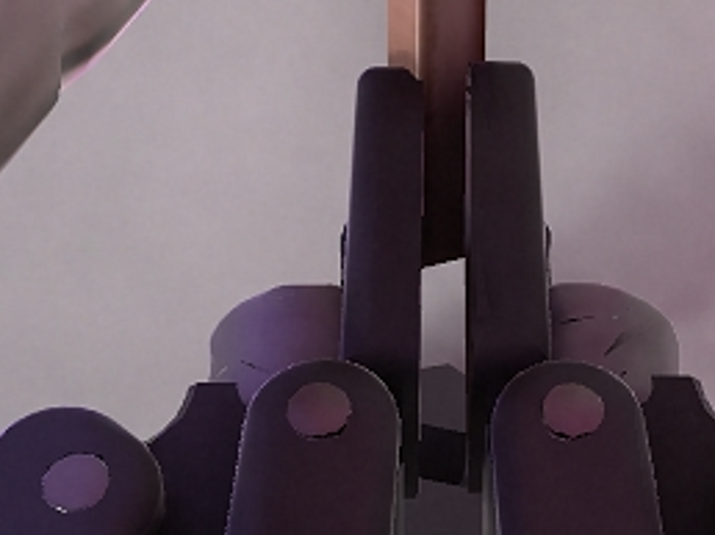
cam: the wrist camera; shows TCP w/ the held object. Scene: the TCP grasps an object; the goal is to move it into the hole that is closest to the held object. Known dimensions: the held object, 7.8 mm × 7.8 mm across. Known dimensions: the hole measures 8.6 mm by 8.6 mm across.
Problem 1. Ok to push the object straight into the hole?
No. Tilt the object's back end 13° right and 8° closer to the camera, pivoting on its leading end. Turn it 31° clockwise, as seen from its back end. Shift the object 6.2 mm right and 3.6 mm farther from the camera. Then guide it straight in.
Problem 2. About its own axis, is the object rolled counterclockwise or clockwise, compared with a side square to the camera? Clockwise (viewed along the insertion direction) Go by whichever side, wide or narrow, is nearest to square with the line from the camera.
Counterclockwise
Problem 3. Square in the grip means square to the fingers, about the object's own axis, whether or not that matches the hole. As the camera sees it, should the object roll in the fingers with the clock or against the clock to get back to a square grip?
with the clock
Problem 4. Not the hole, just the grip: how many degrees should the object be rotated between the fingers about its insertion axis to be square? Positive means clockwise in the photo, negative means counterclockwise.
26°
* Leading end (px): (434, 247)
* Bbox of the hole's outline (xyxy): [396, 419, 474, 488]
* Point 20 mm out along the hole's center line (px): (471, 328)
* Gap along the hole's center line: 32.7 mm
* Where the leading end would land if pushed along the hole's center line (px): (379, 461)
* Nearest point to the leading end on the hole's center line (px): (495, 242)
